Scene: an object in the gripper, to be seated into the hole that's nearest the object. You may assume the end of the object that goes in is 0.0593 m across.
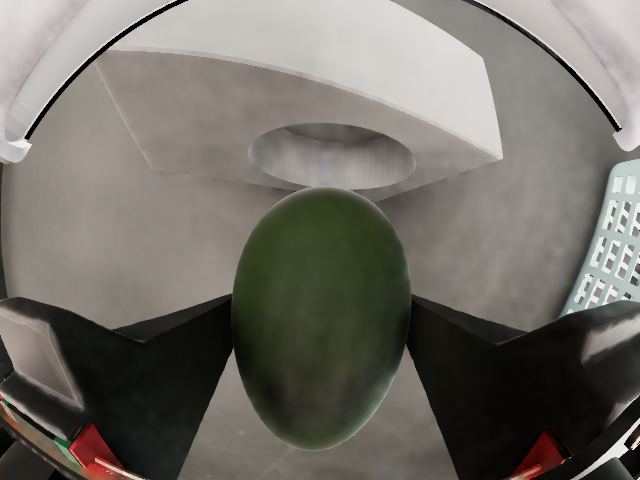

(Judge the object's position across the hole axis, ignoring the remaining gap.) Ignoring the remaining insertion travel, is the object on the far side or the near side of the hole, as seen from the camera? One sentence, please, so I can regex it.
It is on the far side.
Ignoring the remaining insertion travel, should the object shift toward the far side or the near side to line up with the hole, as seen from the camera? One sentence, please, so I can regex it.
It should shift toward the near side.
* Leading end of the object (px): [330, 190]
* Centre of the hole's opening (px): [331, 164]
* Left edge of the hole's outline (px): [250, 160]
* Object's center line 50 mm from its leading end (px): [319, 322]
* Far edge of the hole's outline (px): [330, 188]
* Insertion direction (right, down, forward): [0.08, -0.99, 0.11]
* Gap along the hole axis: 8 mm
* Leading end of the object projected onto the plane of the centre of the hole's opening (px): [332, 170]
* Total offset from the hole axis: 6 mm
